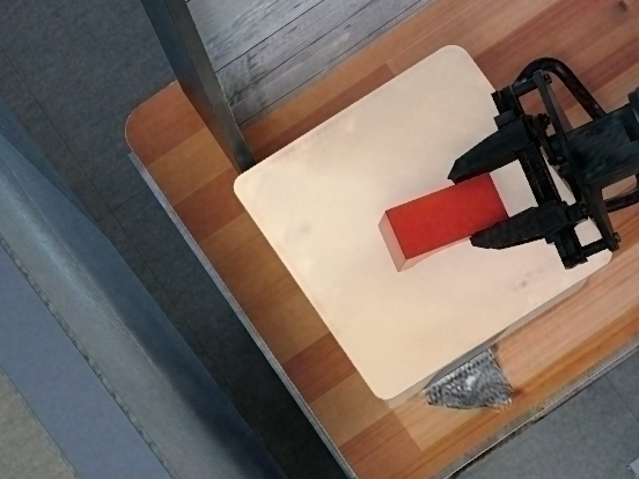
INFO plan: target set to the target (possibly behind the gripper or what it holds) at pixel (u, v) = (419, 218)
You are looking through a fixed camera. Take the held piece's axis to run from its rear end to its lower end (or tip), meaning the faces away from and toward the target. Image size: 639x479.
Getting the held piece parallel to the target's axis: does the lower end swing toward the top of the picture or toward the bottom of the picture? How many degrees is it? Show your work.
Lower end at (437, 230)
30 mm back along its center line: (448, 215)
If it were straight, that would be at (438, 218)
The difference has a component of 3.4 px toward the top of the picture
At about 1.87 px/mm, that's 3.4 / 1.87 = 1.8 mm
Its rear end leans asin(1.8 / 30) = 3° that way, so its lower end points toward the bottom of the picture
So: Up, 3°

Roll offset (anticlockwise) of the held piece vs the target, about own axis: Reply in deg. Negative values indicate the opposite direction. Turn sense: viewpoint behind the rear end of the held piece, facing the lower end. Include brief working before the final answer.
Across its lower end, its midline runs from (427, 206) to (448, 253)
Matched to the target, that would run from (423, 208) to (452, 252)
So it's rolled about 10° clockwise
So: -10

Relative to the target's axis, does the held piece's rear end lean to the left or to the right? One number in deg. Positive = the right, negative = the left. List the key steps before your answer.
Lower end at (437, 230)
30 mm back along its center line: (448, 215)
If it were straight, that would be at (438, 218)
The difference has a component of 10.5 px to the right
At about 1.93 px/mm, that's 10.5 / 1.93 = 5.4 mm
Its rear end leans asin(5.4 / 30) = 10° that way, so its lower end points to the left
So: 10

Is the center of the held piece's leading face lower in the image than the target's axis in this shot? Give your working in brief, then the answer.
Lower end at (437, 230), target at (419, 218)
Gap along the axis ≈ 11.0 mm
Pushed straight on, it lands at (437, 234)
Its miss has a component of 15.7 px toward the bottom of the picture
Scale that way ≈ 1.78 px/mm
Offset = 15.7 / 1.78 = 8.8 mm
So: Yes

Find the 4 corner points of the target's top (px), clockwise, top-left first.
(227, 182), (461, 33), (618, 256), (374, 412)

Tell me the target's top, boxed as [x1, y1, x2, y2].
[227, 33, 618, 412]

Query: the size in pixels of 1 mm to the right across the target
1.8

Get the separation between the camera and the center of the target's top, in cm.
83.5 cm

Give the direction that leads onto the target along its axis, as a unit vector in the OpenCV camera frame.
[0.10, 0.18, 0.98]

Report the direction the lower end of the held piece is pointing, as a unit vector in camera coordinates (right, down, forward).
[-0.08, 0.24, 0.97]

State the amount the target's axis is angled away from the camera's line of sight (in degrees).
12°

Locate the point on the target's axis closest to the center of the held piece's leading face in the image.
(419, 214)
